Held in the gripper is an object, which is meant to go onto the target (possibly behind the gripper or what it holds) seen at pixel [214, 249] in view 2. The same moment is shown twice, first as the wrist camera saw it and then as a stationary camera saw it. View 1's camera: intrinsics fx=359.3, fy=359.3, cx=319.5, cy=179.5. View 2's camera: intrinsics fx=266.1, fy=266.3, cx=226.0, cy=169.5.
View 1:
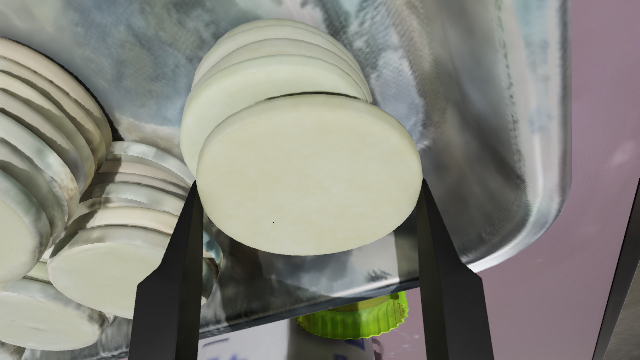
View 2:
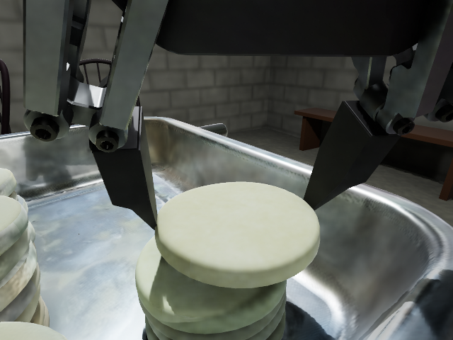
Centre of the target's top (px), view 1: (281, 157)
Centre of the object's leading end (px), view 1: (310, 179)
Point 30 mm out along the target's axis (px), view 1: (276, 220)
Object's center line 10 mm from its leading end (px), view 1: (310, 200)
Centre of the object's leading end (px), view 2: (236, 228)
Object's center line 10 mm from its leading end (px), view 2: (237, 210)
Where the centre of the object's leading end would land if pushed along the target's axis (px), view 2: (236, 246)
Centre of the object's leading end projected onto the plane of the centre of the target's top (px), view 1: (310, 158)
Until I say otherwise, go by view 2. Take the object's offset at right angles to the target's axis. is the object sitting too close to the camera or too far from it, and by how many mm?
too far from the camera, 1.6 mm
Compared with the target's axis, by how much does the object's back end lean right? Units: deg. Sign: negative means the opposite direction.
0.8
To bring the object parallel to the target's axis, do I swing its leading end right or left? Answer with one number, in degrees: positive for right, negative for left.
0.8
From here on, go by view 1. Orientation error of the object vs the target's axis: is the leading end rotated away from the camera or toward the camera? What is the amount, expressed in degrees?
0.0°
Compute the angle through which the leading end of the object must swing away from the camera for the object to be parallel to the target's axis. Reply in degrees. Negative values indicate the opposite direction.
0.0
